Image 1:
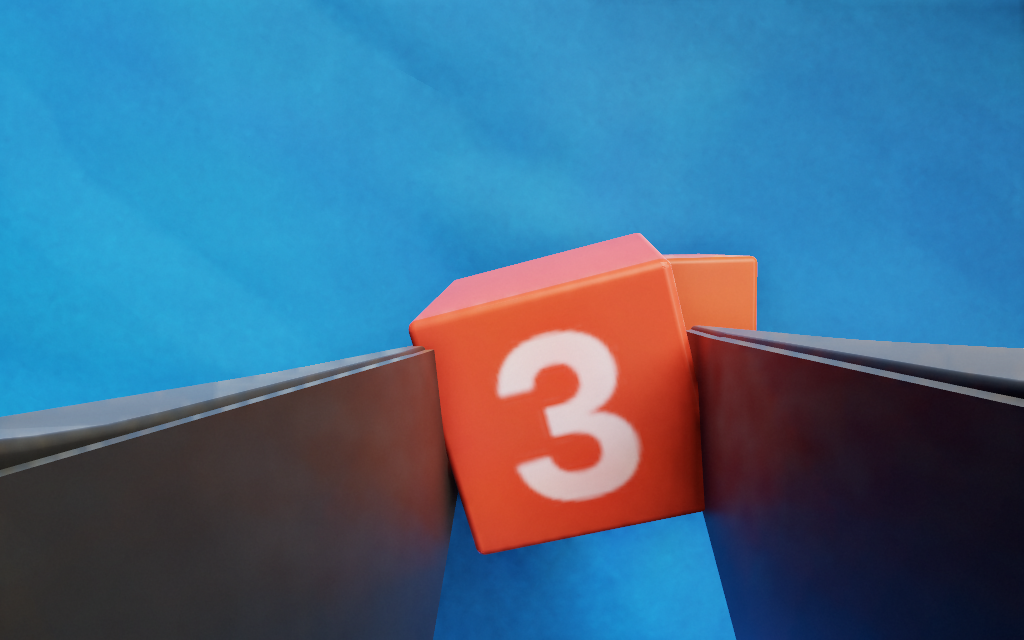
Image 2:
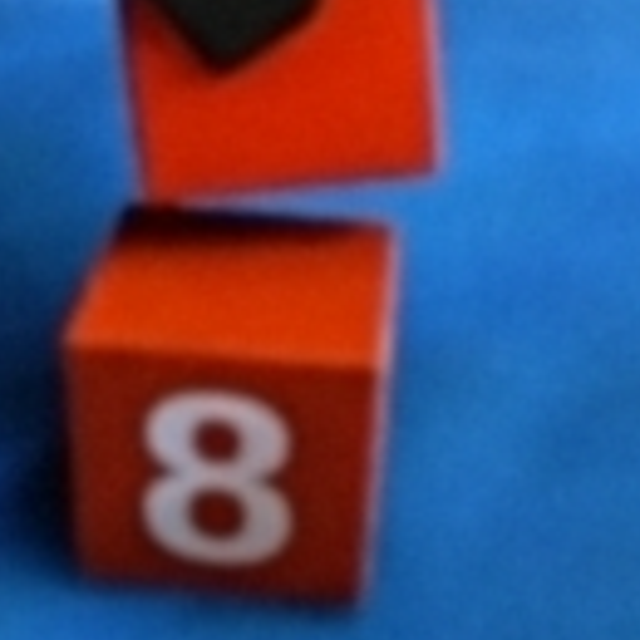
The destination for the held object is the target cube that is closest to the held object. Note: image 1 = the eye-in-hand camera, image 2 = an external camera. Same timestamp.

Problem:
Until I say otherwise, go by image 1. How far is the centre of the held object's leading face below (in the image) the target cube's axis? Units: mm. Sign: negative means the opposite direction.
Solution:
-1.1
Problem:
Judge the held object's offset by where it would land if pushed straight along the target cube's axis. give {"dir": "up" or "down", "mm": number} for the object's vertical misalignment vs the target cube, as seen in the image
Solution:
{"dir": "up", "mm": 1.1}
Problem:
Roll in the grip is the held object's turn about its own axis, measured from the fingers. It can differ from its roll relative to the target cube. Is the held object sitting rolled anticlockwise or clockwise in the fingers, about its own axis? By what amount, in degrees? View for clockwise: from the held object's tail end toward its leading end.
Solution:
11° anticlockwise
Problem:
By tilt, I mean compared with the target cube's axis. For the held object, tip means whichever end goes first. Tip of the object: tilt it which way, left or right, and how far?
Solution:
7° to the left
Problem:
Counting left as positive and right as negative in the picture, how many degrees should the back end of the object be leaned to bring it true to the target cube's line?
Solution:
-7°
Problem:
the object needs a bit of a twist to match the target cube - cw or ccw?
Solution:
cw
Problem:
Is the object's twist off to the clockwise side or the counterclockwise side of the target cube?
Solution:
counterclockwise
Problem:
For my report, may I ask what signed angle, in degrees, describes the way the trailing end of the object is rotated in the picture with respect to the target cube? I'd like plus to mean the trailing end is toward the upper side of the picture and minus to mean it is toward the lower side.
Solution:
-7°
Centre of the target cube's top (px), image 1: [668, 349]
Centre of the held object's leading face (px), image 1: [568, 348]
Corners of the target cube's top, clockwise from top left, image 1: [576, 260], [760, 255], [757, 435], [579, 441]
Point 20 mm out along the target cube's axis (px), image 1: [708, 372]
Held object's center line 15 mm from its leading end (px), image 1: [568, 378]
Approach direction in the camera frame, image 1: [-0.04, -0.11, 0.99]
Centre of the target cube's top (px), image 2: [240, 272]
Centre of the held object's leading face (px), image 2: [276, 154]
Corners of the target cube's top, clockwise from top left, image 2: [123, 198], [398, 217], [383, 364], [57, 337]
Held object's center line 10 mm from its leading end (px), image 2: [267, 63]
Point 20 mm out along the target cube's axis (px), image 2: [239, 83]
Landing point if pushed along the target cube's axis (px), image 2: [275, 199]
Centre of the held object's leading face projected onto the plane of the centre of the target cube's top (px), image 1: [564, 343]
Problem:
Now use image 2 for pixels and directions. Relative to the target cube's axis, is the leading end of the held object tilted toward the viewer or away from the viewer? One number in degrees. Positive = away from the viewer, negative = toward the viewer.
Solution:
-8
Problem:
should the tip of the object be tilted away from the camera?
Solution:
yes
